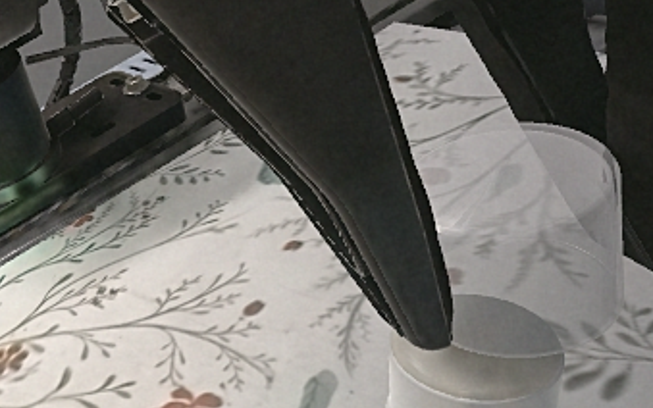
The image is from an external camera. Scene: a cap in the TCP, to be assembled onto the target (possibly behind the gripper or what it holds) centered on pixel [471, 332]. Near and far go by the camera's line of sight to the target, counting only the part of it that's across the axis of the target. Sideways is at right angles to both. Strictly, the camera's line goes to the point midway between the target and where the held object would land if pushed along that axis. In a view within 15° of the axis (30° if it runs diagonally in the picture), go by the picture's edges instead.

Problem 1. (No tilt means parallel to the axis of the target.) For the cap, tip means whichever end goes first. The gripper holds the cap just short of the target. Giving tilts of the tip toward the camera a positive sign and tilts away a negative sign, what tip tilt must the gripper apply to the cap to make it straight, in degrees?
+4.8°
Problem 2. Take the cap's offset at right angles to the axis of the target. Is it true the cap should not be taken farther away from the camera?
Yes
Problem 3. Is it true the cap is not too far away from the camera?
No
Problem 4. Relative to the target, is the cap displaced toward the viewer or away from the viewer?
Away from the viewer
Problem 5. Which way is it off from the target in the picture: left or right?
Right
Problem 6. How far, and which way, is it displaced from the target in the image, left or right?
4.2 mm right
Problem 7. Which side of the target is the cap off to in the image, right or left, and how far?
Right, 4.2 mm
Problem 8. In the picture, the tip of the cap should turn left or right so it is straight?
left
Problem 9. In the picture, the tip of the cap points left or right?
right
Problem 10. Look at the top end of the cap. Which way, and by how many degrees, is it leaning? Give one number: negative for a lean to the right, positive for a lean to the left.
+6.3°
